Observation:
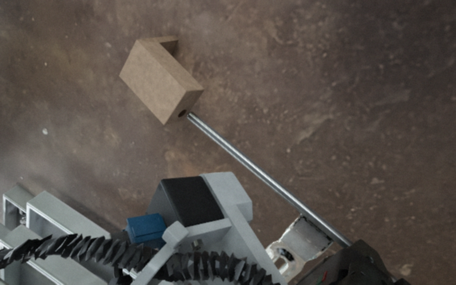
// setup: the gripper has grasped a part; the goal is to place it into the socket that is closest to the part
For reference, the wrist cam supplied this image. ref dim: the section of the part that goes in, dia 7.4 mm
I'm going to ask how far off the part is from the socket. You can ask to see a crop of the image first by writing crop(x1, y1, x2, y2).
crop(140, 80, 240, 180)
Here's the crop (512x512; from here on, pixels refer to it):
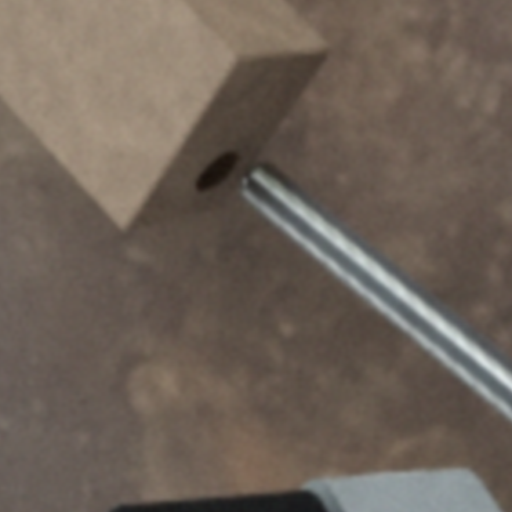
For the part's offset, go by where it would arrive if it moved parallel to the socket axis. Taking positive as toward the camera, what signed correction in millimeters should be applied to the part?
+3.9 mm
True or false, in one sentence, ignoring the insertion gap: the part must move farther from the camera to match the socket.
False, it must not move farther from the camera.
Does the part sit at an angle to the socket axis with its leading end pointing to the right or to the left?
left
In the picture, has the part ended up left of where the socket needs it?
No
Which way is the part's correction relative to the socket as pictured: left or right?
Left
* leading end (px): [251, 176]
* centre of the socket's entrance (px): [217, 171]
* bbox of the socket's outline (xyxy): [195, 150, 239, 191]
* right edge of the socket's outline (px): [237, 152]
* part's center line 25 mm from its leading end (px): [366, 270]
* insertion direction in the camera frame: [-0.68, -0.71, 0.18]
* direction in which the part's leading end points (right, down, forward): [-0.75, -0.61, 0.24]
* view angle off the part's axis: 66 degrees
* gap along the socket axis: 3.1 mm
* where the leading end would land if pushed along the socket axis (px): [239, 163]
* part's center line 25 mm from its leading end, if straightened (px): [355, 286]
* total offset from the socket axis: 5.2 mm
